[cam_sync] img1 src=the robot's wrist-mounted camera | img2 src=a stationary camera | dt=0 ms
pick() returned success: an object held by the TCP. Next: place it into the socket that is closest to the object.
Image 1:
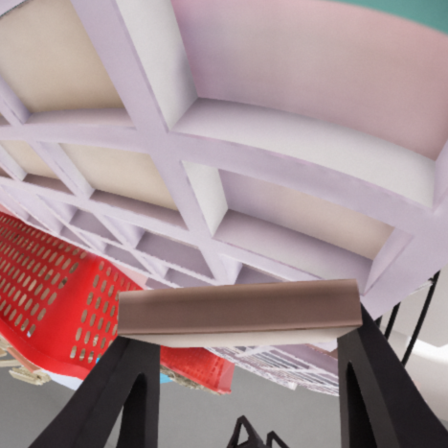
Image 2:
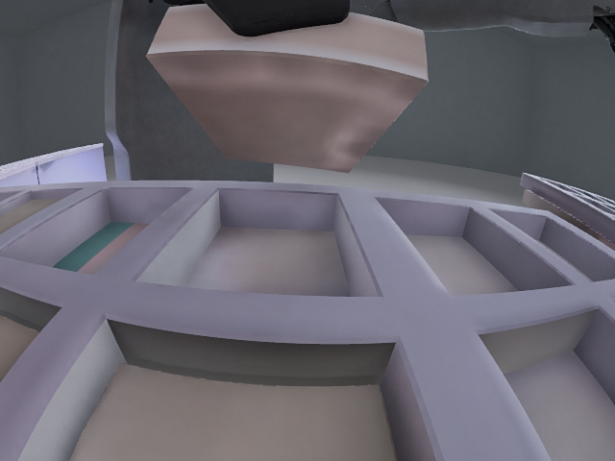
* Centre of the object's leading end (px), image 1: (242, 303)
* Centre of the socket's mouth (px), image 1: (287, 234)
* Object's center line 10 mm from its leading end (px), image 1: (243, 341)
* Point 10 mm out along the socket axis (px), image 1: (274, 265)
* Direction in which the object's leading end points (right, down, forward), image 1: [-0.02, -0.97, 0.22]
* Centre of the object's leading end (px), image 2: (284, 132)
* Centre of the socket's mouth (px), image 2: (268, 222)
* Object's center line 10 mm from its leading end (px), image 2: (291, 91)
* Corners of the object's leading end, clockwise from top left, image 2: (143, 56), (430, 83), (349, 173), (225, 159)
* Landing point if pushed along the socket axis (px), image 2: (281, 230)
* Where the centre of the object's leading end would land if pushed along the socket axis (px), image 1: (273, 235)
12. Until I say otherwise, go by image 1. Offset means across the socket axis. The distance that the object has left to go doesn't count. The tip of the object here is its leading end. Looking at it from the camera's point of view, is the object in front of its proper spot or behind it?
behind
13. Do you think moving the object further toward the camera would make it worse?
No
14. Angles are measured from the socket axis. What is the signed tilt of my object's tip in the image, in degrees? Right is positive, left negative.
-26°
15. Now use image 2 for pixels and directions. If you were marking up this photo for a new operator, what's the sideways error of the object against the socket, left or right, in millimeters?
Right, 3.2 mm
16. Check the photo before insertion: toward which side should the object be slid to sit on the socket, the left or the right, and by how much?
The left, 3.2 mm
